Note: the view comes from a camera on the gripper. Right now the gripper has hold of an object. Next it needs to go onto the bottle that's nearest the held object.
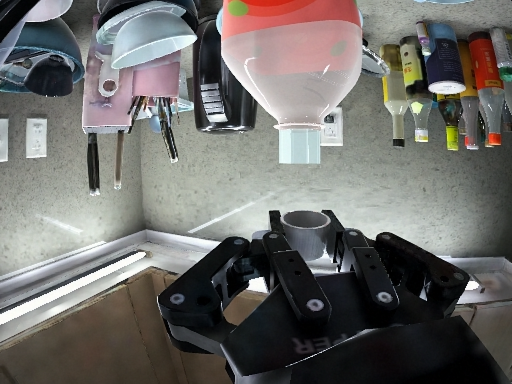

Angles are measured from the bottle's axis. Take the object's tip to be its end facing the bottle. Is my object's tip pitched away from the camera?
No.

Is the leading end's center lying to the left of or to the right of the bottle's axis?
Right

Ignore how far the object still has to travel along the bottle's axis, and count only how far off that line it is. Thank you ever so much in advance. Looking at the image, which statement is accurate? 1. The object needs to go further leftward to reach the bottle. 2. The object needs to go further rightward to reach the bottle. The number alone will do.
1

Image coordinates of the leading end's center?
[305, 218]

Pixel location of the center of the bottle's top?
[299, 163]

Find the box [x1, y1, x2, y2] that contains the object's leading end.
[280, 209, 330, 228]

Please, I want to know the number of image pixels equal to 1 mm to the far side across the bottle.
0.0

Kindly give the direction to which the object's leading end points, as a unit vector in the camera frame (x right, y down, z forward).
[-0.01, -0.96, -0.29]

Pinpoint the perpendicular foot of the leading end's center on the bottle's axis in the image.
[298, 216]

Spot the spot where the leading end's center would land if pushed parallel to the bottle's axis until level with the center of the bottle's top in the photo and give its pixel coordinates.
[306, 163]
